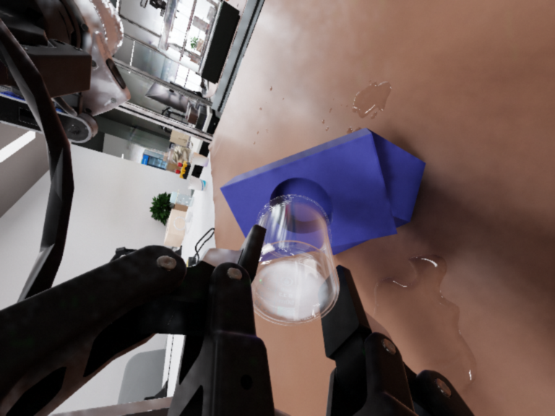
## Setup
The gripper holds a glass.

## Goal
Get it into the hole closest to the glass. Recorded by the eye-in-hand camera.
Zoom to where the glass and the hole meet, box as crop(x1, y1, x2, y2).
crop(180, 140, 360, 320)
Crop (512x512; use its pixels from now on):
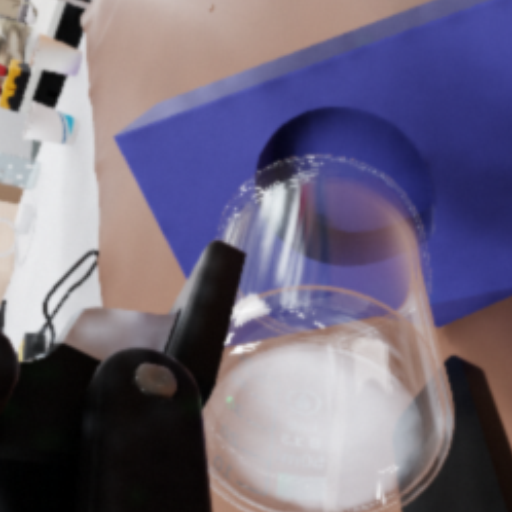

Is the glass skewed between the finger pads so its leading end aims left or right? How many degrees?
0°

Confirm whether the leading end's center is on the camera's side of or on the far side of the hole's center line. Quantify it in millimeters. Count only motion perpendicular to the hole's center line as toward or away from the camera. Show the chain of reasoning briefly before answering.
Leading end at (326, 254), hole at (345, 195)
Gap along the axis ≈ 33.5 mm
Pushed straight in, it lands at (345, 194)
Its miss has a component of 0.4 px towards the camera
Scale that way ≈ 3.19 px/mm
Offset = 0.4 / 3.19 = 0.1 mm
Final answer: camera's side, 0.1 mm

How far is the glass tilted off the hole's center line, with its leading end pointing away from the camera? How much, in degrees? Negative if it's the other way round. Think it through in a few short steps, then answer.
If it were straight, the glass would be seen about 32° from end-on
It's seen about 29° from end-on
Its back end leans 32 - 29 = 3° towards the camera, so its leading end points away from the camera
Final answer: 3

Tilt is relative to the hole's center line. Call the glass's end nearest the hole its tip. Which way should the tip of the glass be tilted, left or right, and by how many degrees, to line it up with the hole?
Right, 8 degrees

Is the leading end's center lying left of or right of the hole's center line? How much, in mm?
left, 0.2 mm

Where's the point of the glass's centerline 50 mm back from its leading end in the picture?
(324, 400)

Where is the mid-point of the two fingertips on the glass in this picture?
(324, 335)

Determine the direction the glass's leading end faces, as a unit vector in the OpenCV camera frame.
[0.08, -0.40, 0.91]

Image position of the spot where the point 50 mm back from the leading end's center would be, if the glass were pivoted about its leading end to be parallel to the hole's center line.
(279, 403)
